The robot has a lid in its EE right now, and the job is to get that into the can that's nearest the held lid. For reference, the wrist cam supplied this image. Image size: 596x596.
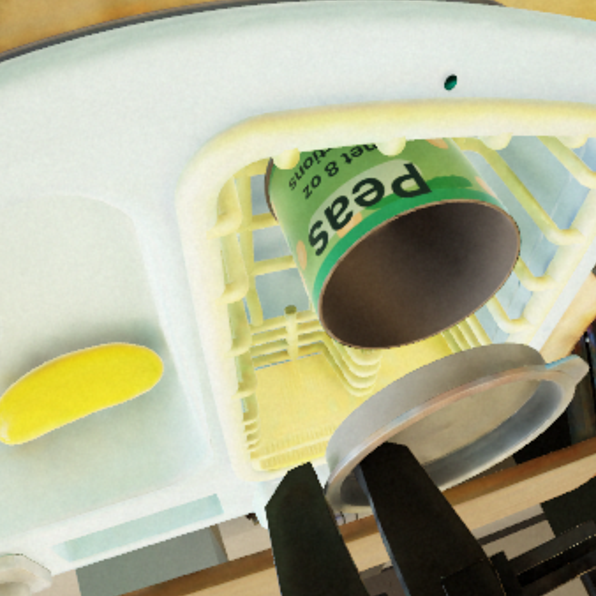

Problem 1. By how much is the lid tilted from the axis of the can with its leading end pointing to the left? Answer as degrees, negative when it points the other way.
1
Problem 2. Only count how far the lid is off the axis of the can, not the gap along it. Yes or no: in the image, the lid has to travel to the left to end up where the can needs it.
No
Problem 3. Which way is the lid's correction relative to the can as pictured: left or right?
Right
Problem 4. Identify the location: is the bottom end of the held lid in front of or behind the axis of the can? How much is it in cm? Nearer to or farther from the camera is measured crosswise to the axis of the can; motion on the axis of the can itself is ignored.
0.73 cm in front
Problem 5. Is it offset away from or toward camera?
Toward
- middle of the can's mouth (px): [423, 282]
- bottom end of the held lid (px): [437, 415]
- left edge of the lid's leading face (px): [333, 469]
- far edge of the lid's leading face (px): [456, 444]
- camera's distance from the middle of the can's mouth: 16.3 cm
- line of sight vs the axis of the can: 56°
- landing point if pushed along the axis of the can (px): [376, 290]
